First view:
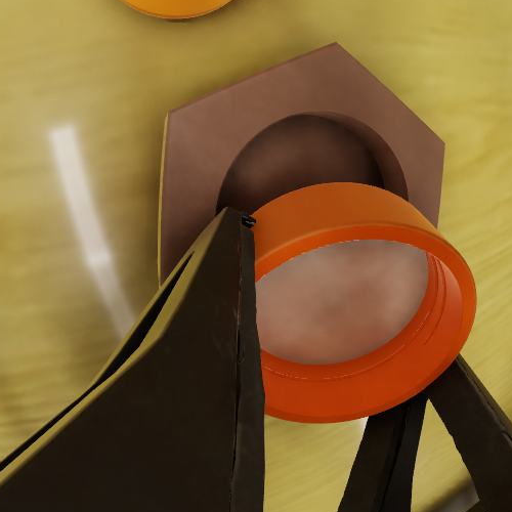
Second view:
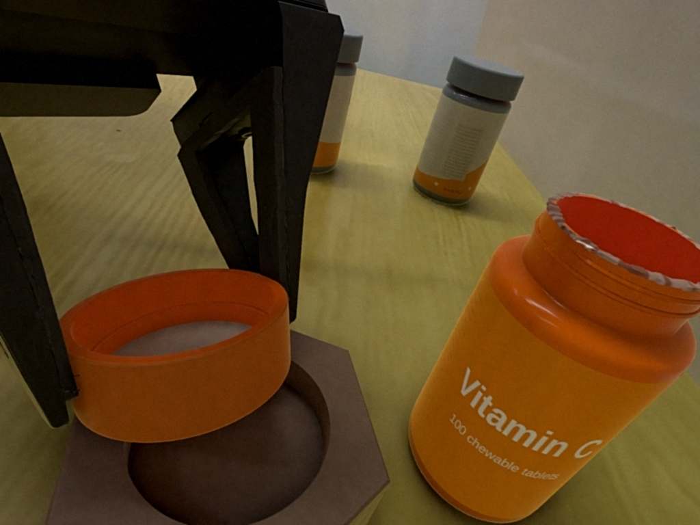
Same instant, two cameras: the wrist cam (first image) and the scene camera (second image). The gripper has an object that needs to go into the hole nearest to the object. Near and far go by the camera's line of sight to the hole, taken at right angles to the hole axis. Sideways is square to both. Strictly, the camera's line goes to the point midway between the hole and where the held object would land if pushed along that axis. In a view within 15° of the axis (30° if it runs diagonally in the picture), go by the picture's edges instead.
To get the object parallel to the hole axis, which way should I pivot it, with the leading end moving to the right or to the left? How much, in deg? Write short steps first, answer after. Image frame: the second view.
Leading end at (190, 371)
10 mm back along its center line: (185, 336)
If it were straight, that would be at (190, 345)
The difference has a component of 6.2 px to the left
At about 4.47 px/mm, that's 6.2 / 4.47 = 1.4 mm
Its rear end leans asin(1.4 / 10) = 8° that way, so its leading end points to the right
Answer: left, 8°
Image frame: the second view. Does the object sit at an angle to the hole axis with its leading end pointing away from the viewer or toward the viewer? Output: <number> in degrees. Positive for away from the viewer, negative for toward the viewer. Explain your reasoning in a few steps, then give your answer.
Leading end at (190, 371)
10 mm back along its center line: (185, 336)
If it were straight, that would be at (190, 345)
The difference has a component of 10.3 px away from the viewer
At about 3.18 px/mm, that's 10.3 / 3.18 = 3.2 mm
Its rear end leans asin(3.2 / 10) = 19° that way, so its leading end points toward the viewer
Answer: -19
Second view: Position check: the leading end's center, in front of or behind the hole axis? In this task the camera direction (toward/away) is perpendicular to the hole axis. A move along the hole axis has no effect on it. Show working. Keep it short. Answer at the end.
The second view: leading end at (190, 371), hole at (234, 419)
The first view: leading end at (331, 287), hole at (322, 219)
Let g be the gap along the axis, d the offset away from the second view's camera, and s the offset to the right in the second view
s ≈ -11.0 mm
In the second view it looks 11.2 mm out along the axis: 0.53 g + 0.84 d + 0.07 s = 11.2
In the first view it looks 7.5 mm out along the axis: 0.45 g - 0.6 d - 0.66 s = 7.5
Solving: g = 10.6 mm, d = 7.6 mm
Answer: behind
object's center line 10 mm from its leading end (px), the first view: (340, 316)
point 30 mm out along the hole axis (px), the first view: (396, 249)
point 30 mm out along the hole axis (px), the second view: (241, 341)
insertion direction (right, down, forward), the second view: [-0.22, 0.79, 0.58]
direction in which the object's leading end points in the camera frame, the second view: [0.00, 0.94, 0.34]
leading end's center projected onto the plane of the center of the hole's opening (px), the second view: (191, 397)
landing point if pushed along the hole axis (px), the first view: (311, 273)
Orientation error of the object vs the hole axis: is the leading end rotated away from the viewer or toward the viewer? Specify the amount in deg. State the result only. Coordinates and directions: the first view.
away, 4°
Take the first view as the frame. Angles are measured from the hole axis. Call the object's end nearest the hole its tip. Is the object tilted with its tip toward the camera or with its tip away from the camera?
It's tilted 4° with its tip away from the camera.
